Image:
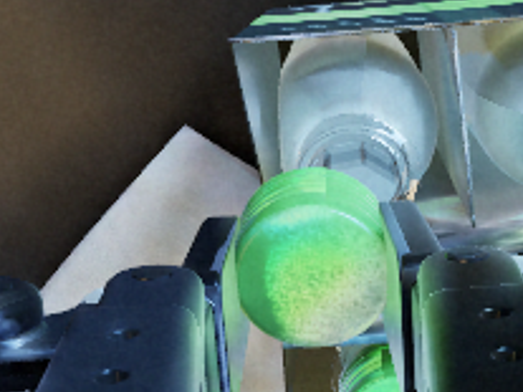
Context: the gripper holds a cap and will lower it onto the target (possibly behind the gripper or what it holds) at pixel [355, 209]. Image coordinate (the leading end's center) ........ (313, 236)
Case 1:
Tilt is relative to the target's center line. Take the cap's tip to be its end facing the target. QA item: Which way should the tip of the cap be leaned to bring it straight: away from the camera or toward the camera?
The tip should be leaned 3° away from the camera.
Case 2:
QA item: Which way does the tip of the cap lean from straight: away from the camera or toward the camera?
The tip leans 3° toward the camera.
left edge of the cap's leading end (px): (238, 234)
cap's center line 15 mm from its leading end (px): (312, 273)
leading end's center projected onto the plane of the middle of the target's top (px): (316, 208)
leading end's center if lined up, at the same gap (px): (356, 237)
